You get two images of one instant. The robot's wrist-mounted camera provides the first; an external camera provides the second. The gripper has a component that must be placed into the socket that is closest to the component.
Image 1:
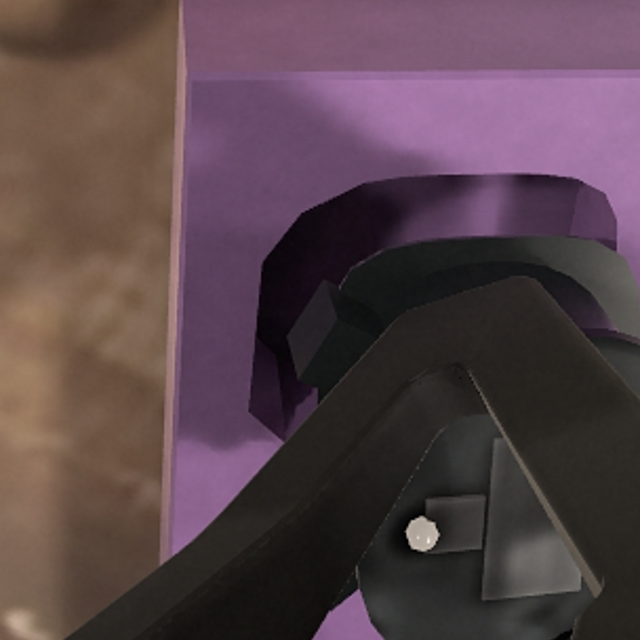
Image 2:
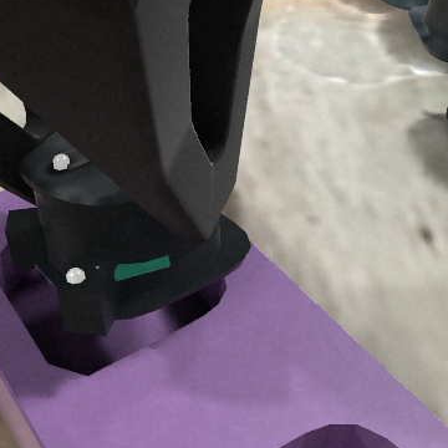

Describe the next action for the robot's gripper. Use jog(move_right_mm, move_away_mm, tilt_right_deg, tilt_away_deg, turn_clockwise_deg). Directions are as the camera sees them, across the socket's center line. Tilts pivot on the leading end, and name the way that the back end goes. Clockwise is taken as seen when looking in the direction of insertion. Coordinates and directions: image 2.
jog(-3.5, 2.3, 7, -13, 0)
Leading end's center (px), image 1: (461, 392)
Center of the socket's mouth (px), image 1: (435, 313)
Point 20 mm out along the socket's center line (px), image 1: (474, 458)
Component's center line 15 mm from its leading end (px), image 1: (500, 476)
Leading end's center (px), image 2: (123, 249)
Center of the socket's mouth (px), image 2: (104, 268)
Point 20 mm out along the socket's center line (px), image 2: (103, 192)
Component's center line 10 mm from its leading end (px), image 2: (116, 202)
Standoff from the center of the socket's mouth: 7.9 mm
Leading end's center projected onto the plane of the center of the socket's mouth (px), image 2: (123, 278)
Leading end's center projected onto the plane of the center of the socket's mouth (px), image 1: (446, 338)

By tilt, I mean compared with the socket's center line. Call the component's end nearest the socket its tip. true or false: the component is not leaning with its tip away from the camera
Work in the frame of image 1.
false

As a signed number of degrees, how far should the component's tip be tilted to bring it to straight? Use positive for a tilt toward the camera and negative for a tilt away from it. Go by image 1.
+14°
